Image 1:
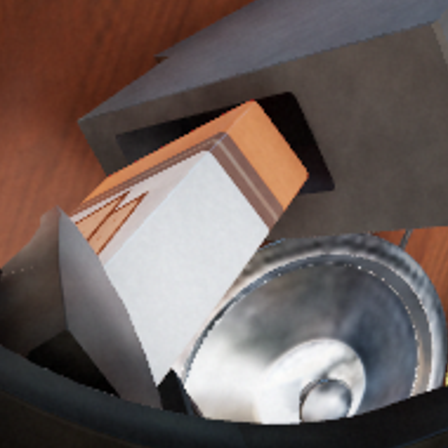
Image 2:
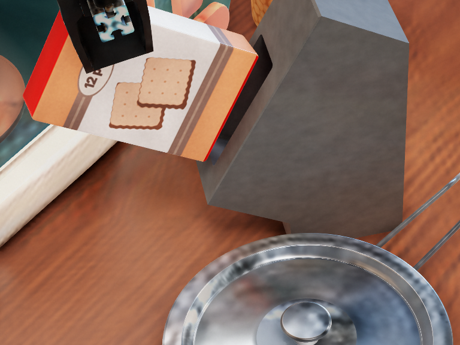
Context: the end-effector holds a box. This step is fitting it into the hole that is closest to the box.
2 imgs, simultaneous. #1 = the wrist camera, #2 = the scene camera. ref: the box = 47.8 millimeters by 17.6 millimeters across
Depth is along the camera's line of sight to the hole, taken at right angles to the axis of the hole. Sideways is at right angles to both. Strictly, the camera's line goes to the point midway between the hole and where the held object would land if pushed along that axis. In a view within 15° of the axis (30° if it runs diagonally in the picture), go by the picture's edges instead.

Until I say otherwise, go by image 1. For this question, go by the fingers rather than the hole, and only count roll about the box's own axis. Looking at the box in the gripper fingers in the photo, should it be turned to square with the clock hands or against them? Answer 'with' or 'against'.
with
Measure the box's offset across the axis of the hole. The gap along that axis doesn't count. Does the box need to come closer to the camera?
Yes.
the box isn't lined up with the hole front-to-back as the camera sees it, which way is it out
back, away from the camera
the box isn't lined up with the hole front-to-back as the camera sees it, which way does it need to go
forward, toward the camera
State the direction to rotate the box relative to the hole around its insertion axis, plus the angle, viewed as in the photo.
clockwise, 10.7°
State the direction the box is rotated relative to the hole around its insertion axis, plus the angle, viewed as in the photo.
counterclockwise, 10.7°
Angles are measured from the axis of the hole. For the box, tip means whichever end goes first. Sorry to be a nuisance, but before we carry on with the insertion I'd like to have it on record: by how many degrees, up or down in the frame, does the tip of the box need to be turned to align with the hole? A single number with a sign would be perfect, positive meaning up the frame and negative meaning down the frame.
-4.6°
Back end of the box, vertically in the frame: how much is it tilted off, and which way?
4.6°, down
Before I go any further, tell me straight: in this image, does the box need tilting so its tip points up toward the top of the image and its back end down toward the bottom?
No
